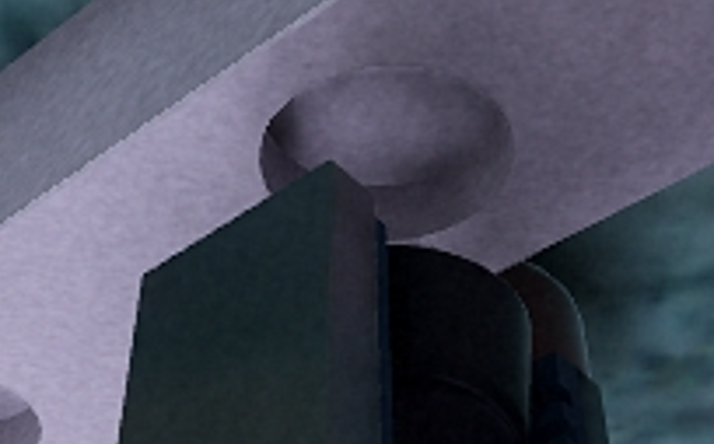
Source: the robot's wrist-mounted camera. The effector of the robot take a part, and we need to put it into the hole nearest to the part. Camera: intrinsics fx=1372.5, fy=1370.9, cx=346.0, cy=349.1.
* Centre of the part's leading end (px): [395, 327]
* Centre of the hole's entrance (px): [387, 160]
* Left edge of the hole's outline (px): [259, 168]
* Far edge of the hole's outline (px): [392, 241]
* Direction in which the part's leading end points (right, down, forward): [0.06, -0.82, 0.58]
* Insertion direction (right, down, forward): [-0.03, -0.82, 0.57]
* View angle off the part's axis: 54°
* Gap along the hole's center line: 20 mm
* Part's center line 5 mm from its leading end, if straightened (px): [397, 370]
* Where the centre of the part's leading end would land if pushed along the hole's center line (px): [386, 173]
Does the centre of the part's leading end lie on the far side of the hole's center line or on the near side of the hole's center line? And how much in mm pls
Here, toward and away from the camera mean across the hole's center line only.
Far side, 2 mm
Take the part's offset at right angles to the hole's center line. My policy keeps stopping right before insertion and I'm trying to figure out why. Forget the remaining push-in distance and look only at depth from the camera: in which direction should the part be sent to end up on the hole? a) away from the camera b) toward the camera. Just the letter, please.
b
